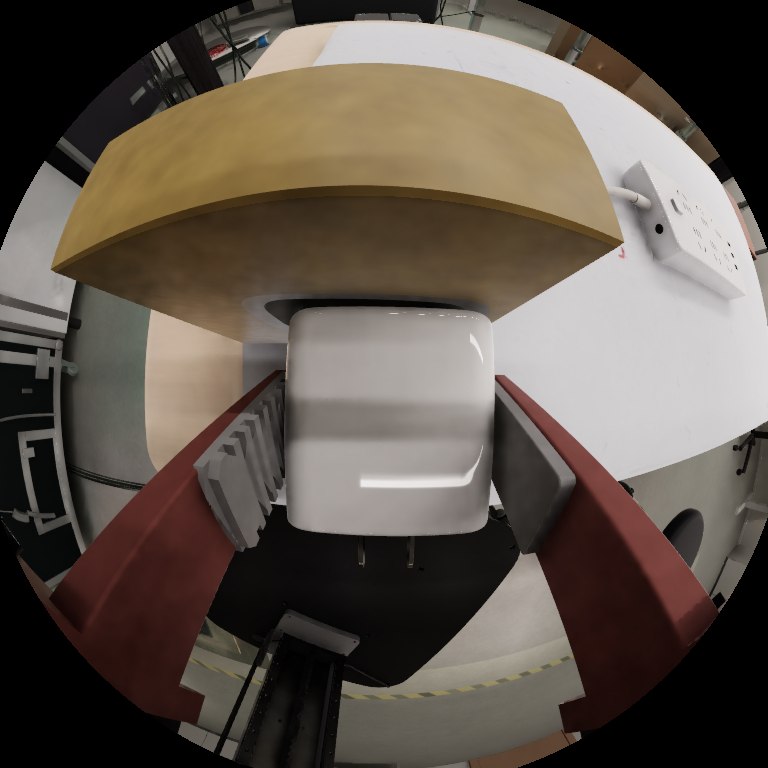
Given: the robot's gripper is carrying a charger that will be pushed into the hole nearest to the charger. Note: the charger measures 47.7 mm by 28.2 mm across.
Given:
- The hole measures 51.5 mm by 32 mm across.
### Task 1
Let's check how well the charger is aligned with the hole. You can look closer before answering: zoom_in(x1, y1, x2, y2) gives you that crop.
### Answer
zoom_in(140, 180, 600, 640)
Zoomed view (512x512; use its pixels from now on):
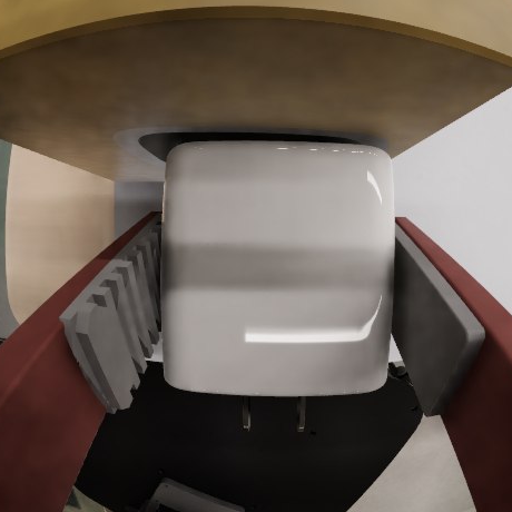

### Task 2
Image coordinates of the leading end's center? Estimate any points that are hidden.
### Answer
[279, 158]

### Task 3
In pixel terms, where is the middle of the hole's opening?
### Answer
[250, 153]

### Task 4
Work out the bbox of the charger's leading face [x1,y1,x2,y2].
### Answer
[159, 139, 400, 175]

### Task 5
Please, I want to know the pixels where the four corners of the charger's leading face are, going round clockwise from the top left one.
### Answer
[159, 139], [400, 143], [362, 175], [193, 172]

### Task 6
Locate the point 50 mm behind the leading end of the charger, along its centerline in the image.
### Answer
[275, 377]

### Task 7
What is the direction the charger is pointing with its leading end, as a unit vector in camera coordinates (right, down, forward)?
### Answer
[0.02, -1.00, 0.07]

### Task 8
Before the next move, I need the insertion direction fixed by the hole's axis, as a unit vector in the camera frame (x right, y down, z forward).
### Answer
[0.03, -1.00, 0.03]

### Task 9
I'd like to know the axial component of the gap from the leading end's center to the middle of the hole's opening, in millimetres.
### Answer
2.4 mm

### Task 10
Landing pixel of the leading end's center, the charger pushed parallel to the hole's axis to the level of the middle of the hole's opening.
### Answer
[279, 148]

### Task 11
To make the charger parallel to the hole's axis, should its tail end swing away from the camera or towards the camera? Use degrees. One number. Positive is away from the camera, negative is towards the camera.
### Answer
3

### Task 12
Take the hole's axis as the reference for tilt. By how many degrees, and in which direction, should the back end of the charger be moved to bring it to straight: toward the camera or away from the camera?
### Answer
3°, away from the camera

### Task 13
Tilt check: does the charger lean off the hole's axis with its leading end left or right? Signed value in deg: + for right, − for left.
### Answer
-1

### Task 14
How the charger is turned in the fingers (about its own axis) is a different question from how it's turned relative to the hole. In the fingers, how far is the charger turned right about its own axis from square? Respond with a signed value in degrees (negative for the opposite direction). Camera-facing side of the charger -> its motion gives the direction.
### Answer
1

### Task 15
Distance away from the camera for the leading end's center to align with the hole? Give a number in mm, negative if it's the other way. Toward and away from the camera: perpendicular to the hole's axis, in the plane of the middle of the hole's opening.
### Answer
5.6

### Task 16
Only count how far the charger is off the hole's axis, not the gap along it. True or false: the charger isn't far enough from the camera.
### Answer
True

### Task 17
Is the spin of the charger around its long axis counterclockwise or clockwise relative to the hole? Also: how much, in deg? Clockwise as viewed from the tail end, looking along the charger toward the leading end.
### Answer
counterclockwise, 2 degrees
